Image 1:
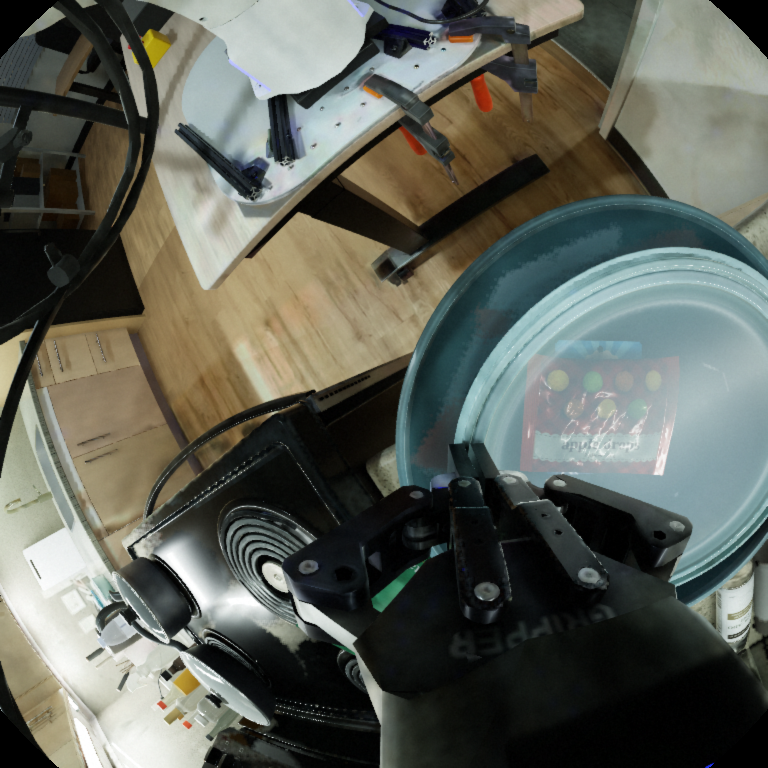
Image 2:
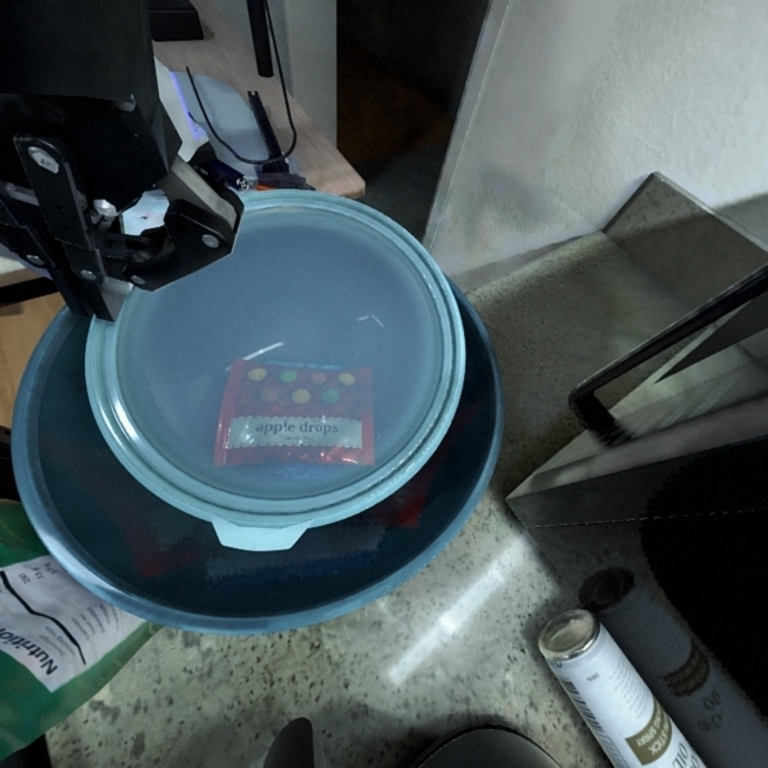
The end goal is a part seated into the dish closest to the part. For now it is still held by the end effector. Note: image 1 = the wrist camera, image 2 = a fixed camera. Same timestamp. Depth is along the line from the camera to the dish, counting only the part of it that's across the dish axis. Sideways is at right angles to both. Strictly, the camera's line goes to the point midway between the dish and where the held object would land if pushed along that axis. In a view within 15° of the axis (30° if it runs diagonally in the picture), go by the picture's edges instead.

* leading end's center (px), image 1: (647, 474)
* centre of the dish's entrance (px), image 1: (639, 463)
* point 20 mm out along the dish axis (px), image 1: (650, 478)
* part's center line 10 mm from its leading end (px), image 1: (652, 486)
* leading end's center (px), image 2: (290, 344)
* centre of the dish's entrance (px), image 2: (293, 357)
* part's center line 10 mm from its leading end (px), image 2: (288, 338)
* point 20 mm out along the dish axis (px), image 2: (289, 340)
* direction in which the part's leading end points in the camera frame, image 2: [-0.15, 0.28, 0.95]
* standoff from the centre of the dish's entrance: 15.0 mm
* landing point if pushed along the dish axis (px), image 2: (293, 357)
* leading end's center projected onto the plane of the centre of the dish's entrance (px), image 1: (640, 463)

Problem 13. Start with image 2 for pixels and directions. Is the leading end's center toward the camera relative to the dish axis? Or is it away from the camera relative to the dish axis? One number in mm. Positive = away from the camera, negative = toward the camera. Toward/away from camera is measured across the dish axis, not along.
-0.2

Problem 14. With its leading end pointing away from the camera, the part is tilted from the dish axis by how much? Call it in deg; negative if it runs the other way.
10

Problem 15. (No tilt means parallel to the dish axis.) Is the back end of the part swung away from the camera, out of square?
No

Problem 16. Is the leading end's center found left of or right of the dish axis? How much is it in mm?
0.1 mm right

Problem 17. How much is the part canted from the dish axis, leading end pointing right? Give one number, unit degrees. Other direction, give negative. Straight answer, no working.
3

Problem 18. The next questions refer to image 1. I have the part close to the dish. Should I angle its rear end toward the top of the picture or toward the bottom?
Top
